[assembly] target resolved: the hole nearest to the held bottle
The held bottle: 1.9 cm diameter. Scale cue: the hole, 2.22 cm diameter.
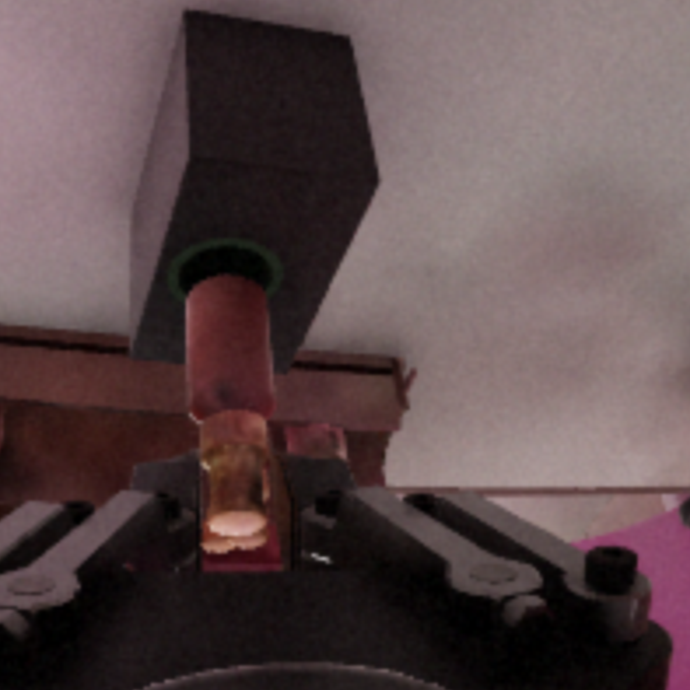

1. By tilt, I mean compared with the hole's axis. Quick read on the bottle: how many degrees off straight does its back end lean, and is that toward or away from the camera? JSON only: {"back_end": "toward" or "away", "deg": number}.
{"back_end": "away", "deg": 3}
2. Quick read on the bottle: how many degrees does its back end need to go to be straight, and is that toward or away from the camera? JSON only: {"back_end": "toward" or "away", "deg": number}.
{"back_end": "toward", "deg": 3}
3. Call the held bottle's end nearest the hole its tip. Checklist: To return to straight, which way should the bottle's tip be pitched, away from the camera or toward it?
The tip should be pitched 3° away from the camera.
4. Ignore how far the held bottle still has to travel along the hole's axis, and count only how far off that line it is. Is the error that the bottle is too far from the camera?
Yes
